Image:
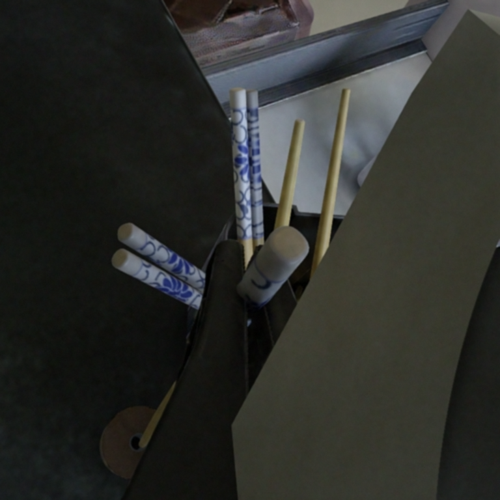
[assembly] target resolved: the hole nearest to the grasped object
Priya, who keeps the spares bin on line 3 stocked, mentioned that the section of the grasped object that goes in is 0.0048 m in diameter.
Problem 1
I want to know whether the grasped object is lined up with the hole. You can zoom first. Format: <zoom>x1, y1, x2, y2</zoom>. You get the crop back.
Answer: <zoom>80, 400, 180, 500</zoom>
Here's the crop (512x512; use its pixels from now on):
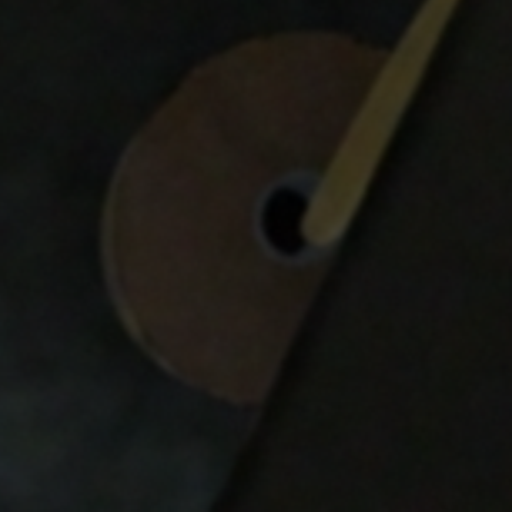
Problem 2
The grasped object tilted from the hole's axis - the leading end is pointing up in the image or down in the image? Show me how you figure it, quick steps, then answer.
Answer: Leading end at (319, 227)
50 mm back along its center line: (374, 152)
If it were straight, that would be at (371, 215)
The difference has a component of 63.3 px up in the image
At about 12.06 px/mm, that's 63.3 / 12.06 = 5.2 mm
Its back end leans asin(5.2 / 50) = 6° that way, so its leading end points down in the image
Answer: Down
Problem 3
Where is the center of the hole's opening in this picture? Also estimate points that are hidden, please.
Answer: (299, 217)
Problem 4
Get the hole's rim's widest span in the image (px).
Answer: 81
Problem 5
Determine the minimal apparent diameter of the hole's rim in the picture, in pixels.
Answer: 75
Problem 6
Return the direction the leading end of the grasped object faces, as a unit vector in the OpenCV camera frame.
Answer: [-0.25, 0.42, 0.87]
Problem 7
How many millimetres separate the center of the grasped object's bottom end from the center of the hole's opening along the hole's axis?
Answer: Unclear from nearly end-on: about 0 to 16 mm. A look from the side would help.
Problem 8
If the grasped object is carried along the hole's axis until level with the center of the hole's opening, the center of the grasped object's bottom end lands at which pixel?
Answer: (316, 228)
